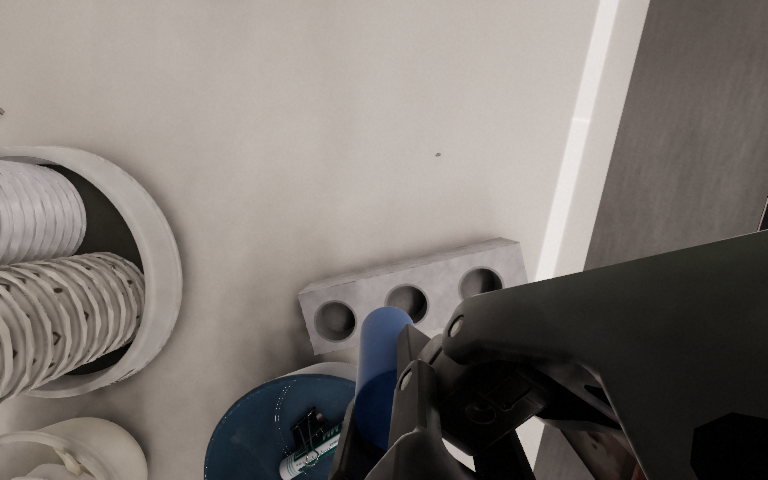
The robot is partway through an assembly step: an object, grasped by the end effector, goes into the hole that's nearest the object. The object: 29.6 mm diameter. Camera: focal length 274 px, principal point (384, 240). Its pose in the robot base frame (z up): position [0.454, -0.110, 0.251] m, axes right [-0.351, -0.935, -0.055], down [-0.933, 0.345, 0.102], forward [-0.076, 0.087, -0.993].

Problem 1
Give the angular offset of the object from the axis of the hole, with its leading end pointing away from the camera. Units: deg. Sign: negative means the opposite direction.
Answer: 0
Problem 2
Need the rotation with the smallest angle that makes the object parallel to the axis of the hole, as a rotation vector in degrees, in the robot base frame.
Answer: [-5, 2, 0]
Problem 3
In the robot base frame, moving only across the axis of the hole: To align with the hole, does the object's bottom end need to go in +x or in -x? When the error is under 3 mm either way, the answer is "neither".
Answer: -x
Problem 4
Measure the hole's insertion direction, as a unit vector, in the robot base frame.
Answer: [0.00, 0.00, -1.00]
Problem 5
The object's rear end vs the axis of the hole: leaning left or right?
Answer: Right
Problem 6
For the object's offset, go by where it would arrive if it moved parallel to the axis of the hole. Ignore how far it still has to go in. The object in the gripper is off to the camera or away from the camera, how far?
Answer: To the camera, 8 mm.
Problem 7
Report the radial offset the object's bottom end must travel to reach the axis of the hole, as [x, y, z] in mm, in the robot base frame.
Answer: [-11.5, -8.8, 0.0]
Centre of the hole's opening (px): (406, 305)
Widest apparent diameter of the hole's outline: 41 px
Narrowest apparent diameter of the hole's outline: 39 px
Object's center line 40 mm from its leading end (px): (393, 375)
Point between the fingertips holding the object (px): (399, 379)
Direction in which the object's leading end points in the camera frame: [-0.05, -0.10, 0.99]
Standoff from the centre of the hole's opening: 66 mm
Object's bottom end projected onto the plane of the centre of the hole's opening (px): (391, 295)
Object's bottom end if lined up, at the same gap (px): (410, 346)
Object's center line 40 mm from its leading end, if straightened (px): (383, 375)
